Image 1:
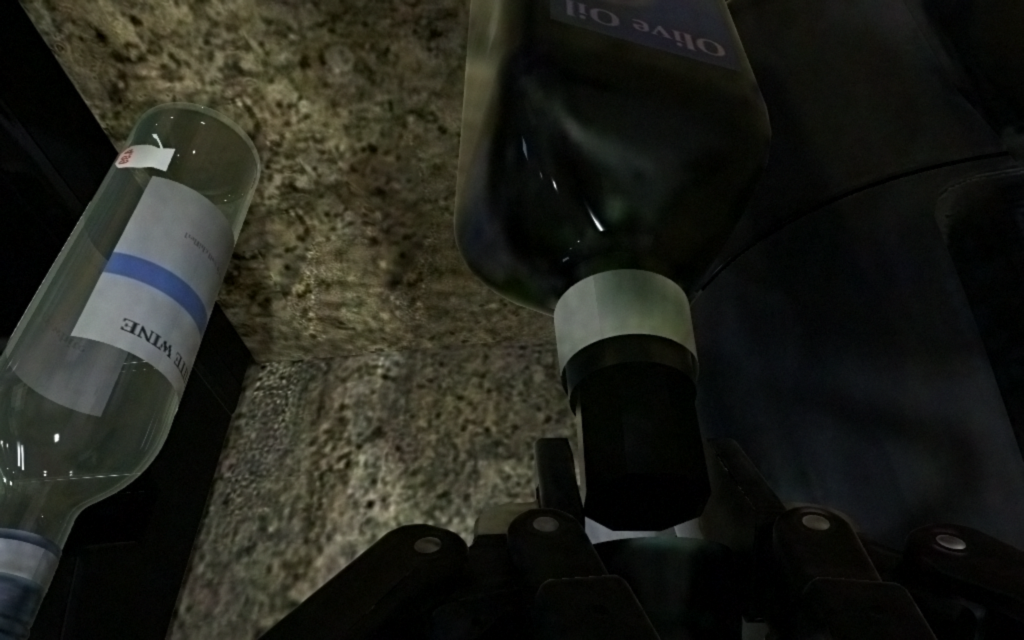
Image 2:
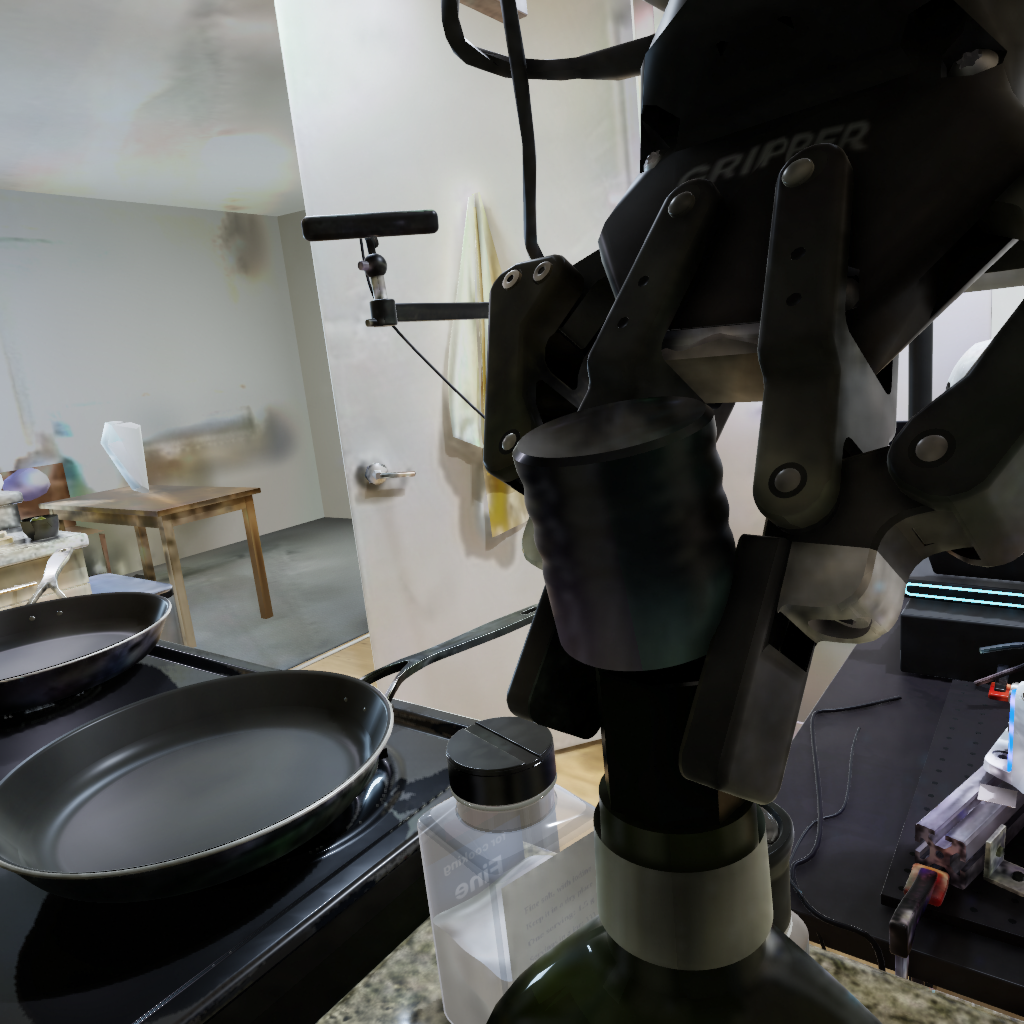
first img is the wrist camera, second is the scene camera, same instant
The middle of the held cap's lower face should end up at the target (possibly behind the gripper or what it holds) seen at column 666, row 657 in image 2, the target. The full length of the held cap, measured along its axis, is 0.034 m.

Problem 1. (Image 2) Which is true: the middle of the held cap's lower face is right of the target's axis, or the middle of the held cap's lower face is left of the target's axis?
left

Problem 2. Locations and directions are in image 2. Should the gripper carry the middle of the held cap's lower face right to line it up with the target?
yes

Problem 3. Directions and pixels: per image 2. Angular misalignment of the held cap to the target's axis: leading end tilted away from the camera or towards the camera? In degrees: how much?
away, 9.1 deg

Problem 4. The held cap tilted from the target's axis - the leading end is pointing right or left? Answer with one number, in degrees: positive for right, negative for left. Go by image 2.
+6.3

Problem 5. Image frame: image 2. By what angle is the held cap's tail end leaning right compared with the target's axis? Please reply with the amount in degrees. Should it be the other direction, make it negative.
-6.3

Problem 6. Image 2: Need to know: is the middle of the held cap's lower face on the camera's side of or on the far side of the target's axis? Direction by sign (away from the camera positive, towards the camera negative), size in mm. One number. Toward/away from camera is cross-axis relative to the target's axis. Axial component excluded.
-4

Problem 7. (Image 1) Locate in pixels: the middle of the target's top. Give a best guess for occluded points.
(645, 503)

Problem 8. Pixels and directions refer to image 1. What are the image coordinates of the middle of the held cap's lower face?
(650, 556)

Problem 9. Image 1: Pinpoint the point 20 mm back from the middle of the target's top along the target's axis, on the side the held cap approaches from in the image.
(658, 605)

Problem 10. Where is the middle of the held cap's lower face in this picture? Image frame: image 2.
(649, 618)

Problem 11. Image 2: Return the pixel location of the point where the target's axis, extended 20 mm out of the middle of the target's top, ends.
(658, 546)

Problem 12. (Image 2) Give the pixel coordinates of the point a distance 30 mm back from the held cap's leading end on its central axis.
(615, 449)

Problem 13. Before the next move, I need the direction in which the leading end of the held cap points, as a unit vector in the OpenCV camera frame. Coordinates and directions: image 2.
[0.24, 0.92, 0.32]

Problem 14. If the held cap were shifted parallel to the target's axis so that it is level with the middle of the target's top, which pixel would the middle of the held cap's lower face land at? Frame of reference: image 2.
(653, 667)

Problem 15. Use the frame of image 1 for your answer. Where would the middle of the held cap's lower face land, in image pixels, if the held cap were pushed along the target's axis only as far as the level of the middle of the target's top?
(644, 514)

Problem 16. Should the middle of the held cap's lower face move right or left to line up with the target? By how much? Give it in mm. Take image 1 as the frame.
0 mm
